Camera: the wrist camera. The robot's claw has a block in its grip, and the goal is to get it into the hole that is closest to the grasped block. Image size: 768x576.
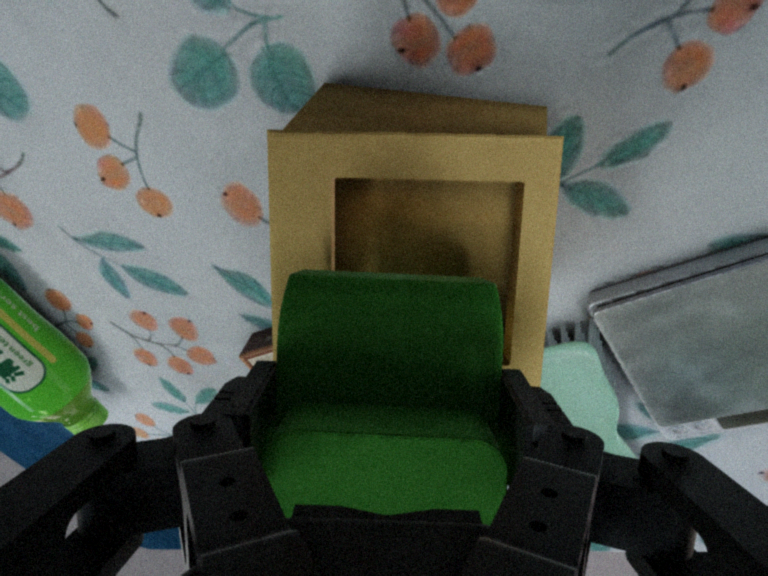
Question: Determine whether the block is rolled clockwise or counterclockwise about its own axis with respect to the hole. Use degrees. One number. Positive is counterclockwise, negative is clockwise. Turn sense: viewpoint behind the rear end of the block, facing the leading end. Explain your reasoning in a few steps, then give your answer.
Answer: Across its leading end, its midline runs from (299, 358) to (477, 367)
Matched to the hole, that would run from (299, 360) to (477, 365)
So it's rolled about 1° clockwise
Answer: -1
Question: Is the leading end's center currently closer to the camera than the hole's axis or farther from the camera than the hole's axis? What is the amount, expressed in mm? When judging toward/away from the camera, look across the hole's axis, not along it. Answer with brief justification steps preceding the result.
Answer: Leading end at (388, 363), hole at (424, 275)
Gap along the axis ≈ 10.9 mm
Pushed straight in, it lands at (388, 352)
Its miss has a component of 73.0 px farther from the camera
Scale that way ≈ 2.66 px/mm
Offset = 73.0 / 2.66 = 27.4 mm
Answer: 27.4 mm farther
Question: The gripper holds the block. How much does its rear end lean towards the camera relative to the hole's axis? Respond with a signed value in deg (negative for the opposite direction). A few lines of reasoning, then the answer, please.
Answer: If it were straight, the block would be seen about 21° from end-on
It's seen about 13° from end-on
Its rear end leans 21 - 13 = 8° closer to the camera, so its leading end points farther from the camera
Answer: 8
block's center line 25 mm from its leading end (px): (387, 382)
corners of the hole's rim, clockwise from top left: (331, 177), (524, 181), (510, 365), (331, 361)
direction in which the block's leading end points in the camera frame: [0.01, -0.09, 1.00]
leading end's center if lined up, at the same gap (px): (426, 281)
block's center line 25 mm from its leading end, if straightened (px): (387, 393)
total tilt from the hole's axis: 8 deg
